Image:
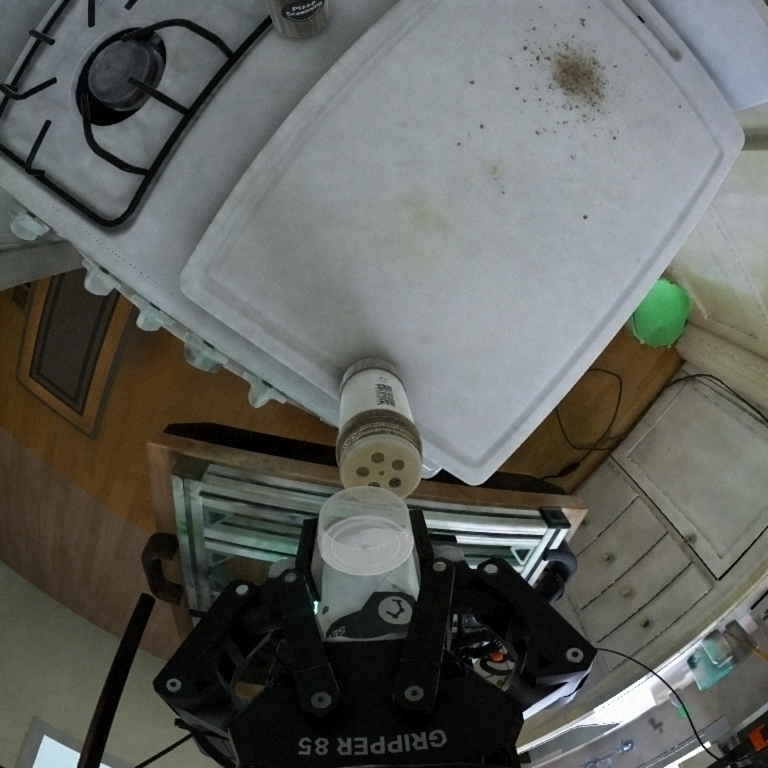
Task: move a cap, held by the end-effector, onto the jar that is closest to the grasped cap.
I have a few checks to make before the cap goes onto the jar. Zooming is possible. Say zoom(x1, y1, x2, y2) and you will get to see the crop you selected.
zoom(250, 410, 470, 630)
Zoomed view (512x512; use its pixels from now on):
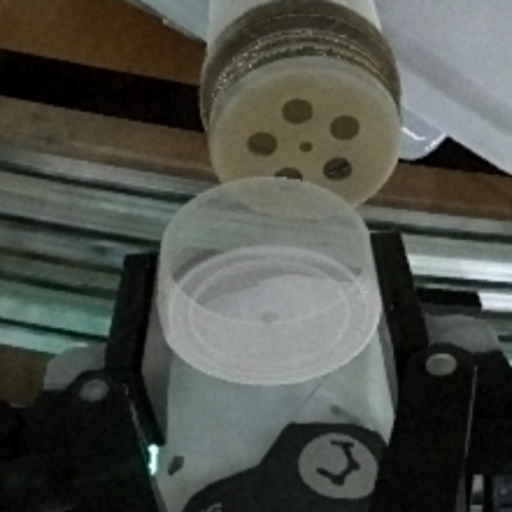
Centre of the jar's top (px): (306, 148)
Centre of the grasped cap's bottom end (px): (266, 256)
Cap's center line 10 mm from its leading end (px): (267, 290)
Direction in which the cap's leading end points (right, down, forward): [-0.07, -0.42, 0.90]
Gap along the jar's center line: 8 mm
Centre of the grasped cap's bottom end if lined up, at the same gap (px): (309, 171)
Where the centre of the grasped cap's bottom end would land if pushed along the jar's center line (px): (265, 231)
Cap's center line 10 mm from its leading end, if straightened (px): (268, 289)
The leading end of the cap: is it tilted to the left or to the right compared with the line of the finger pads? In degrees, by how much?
0 degrees
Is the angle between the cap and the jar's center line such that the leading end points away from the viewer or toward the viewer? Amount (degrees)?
2 degrees toward
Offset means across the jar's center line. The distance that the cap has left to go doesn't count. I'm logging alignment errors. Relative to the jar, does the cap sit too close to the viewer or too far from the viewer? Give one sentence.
It sits too far from the viewer.
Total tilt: 3 degrees
